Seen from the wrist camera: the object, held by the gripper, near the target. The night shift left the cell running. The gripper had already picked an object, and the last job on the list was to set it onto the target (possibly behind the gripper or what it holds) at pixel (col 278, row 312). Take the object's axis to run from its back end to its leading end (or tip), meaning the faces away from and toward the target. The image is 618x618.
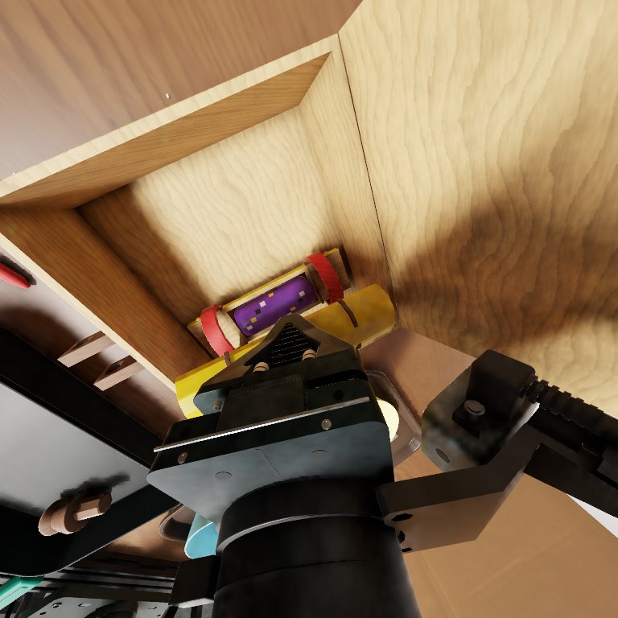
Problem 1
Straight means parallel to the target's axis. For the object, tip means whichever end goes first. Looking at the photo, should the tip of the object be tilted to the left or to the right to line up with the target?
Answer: To the right.

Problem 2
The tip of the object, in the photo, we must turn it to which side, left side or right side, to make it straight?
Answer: right

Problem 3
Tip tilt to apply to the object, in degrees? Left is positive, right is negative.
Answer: -6°

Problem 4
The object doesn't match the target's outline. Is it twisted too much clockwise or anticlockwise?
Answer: clockwise

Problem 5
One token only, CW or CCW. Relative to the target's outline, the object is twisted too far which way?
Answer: CW

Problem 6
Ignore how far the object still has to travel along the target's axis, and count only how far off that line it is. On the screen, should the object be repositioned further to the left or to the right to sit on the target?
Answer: It should be repositioned further to the left.

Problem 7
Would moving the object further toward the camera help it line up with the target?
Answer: Yes

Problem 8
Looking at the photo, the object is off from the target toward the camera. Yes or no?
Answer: No

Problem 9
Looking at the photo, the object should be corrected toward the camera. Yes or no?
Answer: Yes
